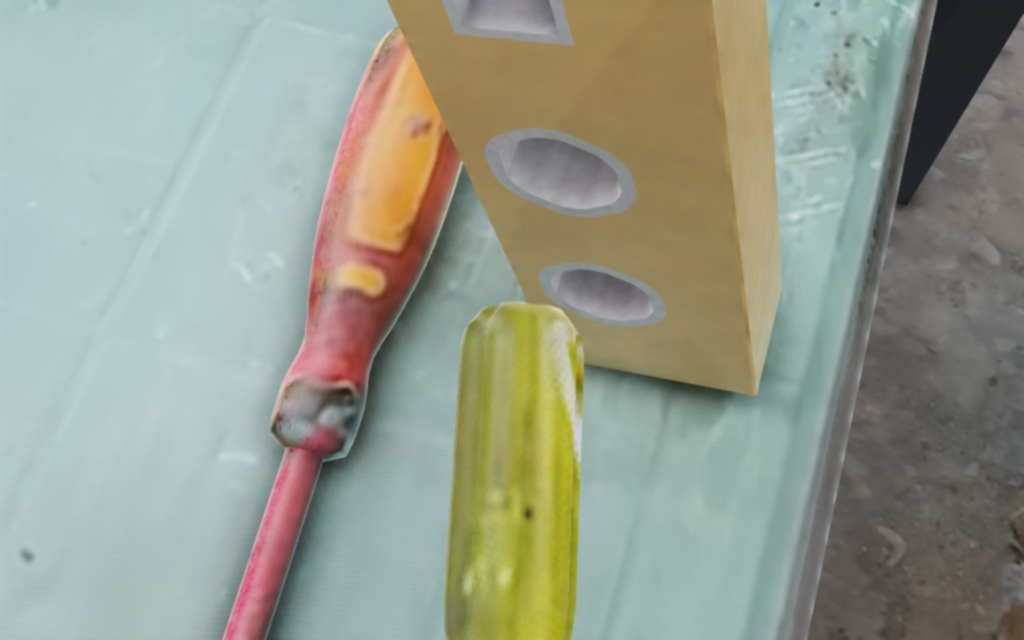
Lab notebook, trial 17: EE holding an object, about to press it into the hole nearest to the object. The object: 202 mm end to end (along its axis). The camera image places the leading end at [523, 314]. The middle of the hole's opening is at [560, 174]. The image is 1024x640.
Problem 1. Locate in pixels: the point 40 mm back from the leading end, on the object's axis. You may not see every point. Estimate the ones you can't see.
[512, 576]
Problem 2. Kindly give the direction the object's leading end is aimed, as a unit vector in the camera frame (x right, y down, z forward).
[0.04, -0.96, 0.28]
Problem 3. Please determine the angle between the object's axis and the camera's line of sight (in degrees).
73°
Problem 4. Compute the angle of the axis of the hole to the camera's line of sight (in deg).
60°
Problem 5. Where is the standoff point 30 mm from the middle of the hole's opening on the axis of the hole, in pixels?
[509, 328]
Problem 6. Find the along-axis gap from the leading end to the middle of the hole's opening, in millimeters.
31 mm
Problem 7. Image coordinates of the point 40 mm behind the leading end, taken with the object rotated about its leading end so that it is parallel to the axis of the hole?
[442, 560]
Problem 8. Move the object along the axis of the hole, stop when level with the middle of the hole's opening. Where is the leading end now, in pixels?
[576, 151]
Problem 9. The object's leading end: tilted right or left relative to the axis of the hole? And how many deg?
Left, 15°
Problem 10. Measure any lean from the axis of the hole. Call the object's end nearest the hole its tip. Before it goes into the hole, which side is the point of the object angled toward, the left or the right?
It's angled toward the left.
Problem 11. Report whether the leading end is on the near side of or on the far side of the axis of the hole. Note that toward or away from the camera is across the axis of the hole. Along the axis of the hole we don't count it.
Near side
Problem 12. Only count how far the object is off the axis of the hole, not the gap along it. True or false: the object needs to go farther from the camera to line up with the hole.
True
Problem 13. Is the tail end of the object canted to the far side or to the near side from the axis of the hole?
Far side
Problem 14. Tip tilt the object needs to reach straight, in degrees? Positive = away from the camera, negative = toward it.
+5°
